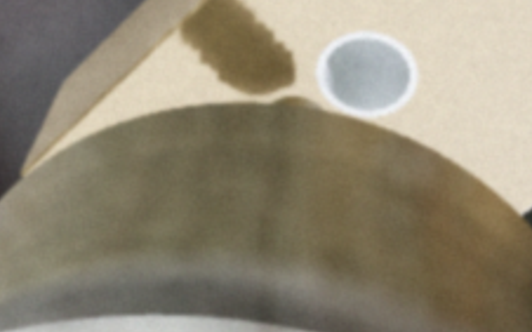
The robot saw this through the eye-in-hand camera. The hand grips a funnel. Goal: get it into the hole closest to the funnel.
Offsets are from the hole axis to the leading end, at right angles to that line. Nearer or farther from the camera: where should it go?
nearer
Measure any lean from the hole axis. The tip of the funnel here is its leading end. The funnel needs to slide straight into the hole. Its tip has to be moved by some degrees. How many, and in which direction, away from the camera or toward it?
10 degrees, toward the camera.
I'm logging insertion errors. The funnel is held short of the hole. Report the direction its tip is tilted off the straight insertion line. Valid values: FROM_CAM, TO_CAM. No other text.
FROM_CAM
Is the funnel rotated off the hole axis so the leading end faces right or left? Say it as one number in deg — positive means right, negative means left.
-2
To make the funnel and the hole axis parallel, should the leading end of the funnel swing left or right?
right
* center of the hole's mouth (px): (366, 75)
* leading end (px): (294, 131)
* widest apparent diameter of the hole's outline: 86 px
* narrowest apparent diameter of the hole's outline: 72 px
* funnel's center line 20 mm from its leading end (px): (284, 206)
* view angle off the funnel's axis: 26°
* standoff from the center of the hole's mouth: 6 mm
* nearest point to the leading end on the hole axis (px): (363, 101)
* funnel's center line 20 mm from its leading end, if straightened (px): (275, 229)
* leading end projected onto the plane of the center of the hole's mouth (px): (299, 105)
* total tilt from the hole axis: 10°
